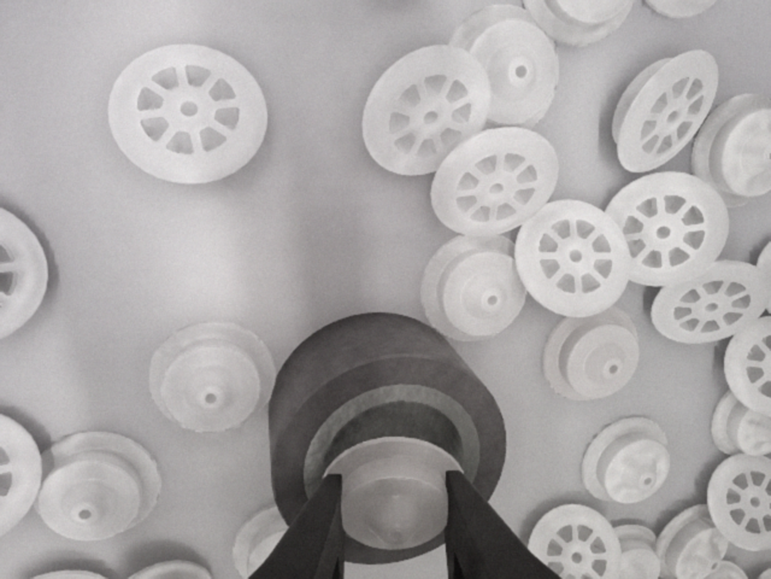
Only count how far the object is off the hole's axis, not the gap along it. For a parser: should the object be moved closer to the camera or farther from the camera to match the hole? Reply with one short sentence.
It should be moved farther from the camera.
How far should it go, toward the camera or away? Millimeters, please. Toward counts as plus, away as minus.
-2.2 mm
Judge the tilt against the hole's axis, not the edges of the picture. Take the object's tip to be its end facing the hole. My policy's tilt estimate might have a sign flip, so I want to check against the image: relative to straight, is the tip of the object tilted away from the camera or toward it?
The tip is tilted toward the camera.
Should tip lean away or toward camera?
away
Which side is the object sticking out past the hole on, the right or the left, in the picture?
left
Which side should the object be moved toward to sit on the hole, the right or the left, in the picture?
right
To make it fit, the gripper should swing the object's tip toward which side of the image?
Left
